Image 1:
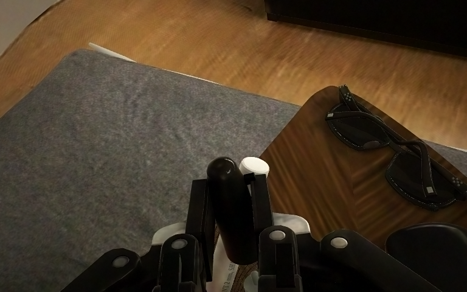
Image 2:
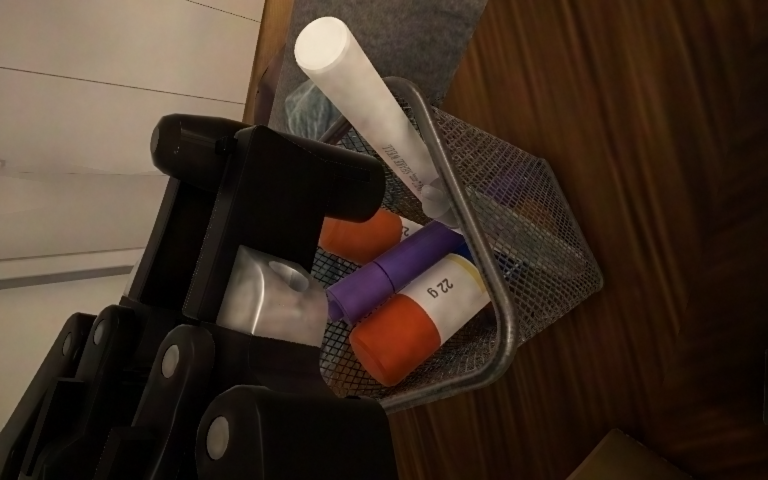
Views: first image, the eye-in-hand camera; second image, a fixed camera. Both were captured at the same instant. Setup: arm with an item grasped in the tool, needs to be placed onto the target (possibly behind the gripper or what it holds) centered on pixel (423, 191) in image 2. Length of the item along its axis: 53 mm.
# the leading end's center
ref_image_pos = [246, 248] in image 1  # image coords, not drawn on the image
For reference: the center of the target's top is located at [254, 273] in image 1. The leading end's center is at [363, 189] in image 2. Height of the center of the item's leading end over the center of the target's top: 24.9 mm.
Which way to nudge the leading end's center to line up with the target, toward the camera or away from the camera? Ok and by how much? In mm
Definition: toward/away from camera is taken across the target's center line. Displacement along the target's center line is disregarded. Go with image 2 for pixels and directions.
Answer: away, 0.2 mm
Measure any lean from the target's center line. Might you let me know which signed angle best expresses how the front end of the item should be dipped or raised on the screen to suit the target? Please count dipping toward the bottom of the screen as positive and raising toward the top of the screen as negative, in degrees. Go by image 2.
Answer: -9°
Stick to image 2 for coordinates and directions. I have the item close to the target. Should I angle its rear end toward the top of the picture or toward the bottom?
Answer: Bottom
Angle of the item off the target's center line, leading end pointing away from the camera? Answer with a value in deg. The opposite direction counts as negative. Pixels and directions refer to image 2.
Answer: -1
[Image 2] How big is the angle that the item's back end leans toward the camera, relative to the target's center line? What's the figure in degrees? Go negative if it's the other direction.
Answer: -1
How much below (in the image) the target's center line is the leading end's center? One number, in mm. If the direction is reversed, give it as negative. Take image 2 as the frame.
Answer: -0.1
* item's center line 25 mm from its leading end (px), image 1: [234, 211]
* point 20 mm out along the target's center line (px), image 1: [247, 253]
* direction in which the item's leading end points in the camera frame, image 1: [0.21, 0.76, 0.61]
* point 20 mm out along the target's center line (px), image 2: [375, 190]
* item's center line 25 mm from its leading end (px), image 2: [281, 170]
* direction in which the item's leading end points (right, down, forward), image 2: [0.73, 0.10, 0.67]
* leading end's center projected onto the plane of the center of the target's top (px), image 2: [424, 191]
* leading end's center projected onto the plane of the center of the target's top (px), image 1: [254, 273]
